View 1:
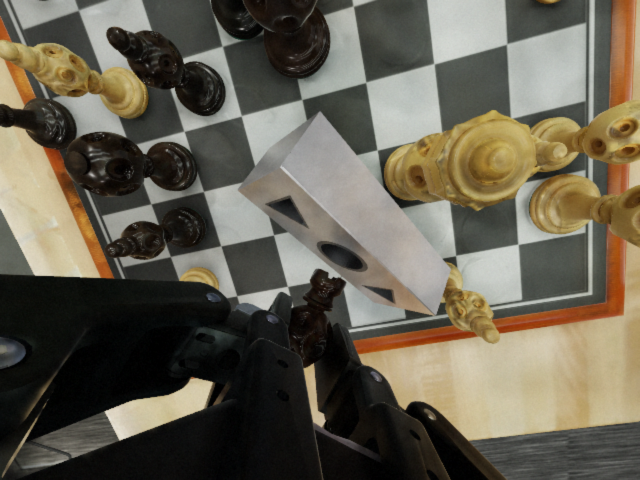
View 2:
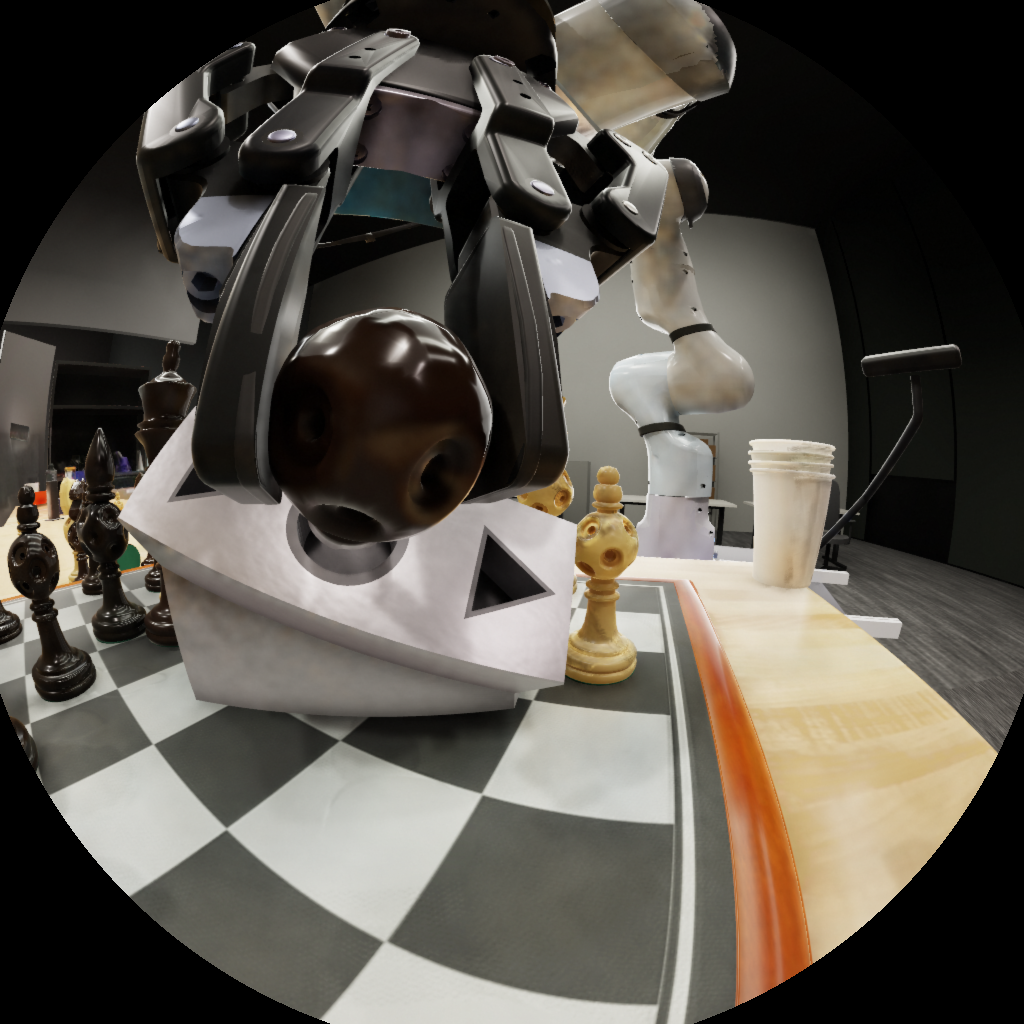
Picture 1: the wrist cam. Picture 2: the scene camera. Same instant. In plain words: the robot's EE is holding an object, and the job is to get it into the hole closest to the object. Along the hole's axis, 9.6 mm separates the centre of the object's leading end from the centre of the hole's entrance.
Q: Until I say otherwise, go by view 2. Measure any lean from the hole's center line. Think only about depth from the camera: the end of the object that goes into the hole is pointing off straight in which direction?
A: Away from the camera
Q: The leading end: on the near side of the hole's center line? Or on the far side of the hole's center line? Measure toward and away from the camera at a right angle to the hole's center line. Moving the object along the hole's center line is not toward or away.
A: near side
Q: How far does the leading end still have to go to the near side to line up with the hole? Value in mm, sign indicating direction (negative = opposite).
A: -1.7
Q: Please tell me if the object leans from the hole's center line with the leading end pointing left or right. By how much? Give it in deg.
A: left, 5.8°
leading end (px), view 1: (331, 274)
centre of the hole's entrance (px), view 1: (341, 257)
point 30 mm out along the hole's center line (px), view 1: (312, 314)
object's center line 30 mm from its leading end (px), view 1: (304, 334)
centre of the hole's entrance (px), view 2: (348, 525)
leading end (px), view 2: (348, 509)
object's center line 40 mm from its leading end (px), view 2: (403, 372)
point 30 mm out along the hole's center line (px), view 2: (354, 430)
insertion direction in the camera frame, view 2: [-0.39, 0.48, 0.79]
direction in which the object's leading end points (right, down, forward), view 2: [-0.50, 0.32, 0.80]
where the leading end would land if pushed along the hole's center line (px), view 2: (347, 532)
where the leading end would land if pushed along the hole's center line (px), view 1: (340, 257)
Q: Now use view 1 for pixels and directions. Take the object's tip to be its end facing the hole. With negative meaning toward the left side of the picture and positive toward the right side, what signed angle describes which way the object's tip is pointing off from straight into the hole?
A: -2.9°
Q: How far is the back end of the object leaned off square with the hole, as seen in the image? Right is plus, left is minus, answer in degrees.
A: 2.9°
